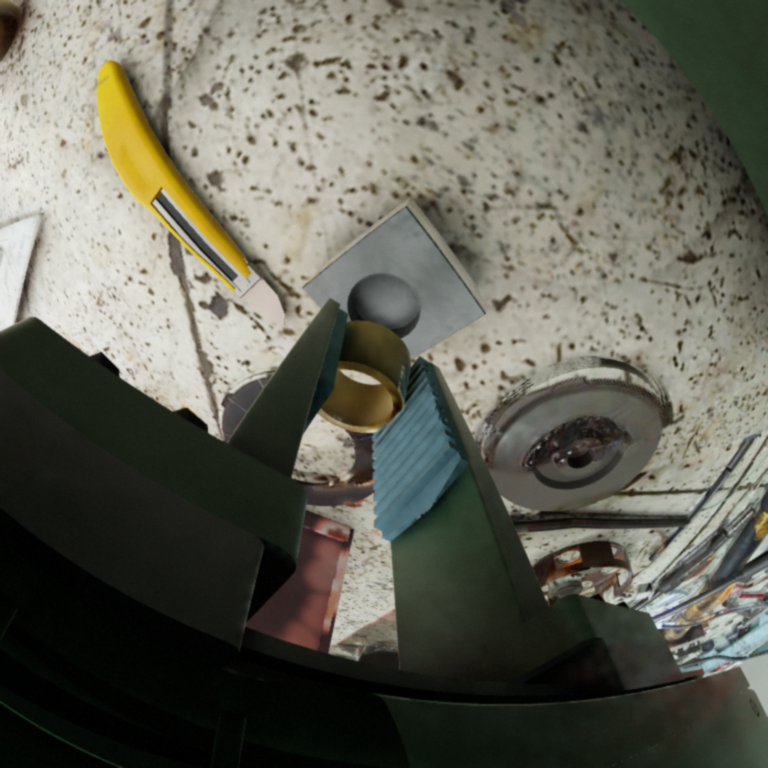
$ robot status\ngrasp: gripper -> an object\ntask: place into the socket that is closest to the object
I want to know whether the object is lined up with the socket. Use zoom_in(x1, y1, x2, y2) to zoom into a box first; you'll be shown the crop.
zoom_in(280, 220, 490, 430)
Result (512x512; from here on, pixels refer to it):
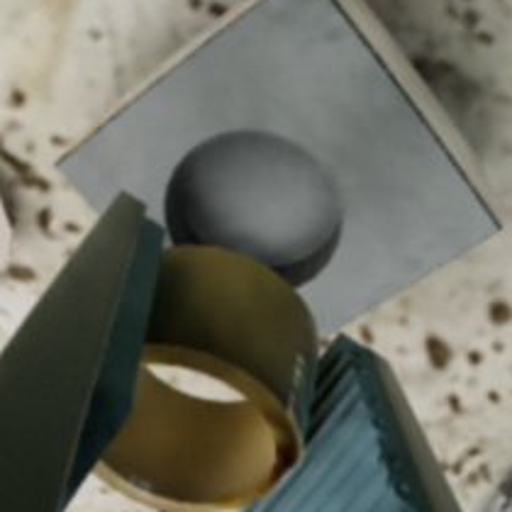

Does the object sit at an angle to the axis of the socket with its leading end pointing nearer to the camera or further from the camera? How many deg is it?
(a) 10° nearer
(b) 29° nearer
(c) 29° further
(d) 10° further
a

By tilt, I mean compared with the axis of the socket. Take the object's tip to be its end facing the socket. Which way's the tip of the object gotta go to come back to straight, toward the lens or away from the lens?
Away

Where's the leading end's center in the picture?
(210, 336)

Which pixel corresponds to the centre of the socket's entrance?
(252, 215)

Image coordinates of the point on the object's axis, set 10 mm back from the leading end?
(192, 394)

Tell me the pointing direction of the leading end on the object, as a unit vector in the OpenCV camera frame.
[0.17, -0.68, 0.71]

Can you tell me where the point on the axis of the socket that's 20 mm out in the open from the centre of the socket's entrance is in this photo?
(235, 273)

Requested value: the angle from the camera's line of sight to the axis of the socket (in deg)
24°

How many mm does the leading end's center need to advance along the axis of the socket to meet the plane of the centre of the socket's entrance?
36.6 mm

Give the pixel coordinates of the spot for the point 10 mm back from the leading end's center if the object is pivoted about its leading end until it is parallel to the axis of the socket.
(196, 382)

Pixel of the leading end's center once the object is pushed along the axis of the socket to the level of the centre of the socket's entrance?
(248, 216)

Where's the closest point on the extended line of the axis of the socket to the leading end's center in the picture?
(216, 335)
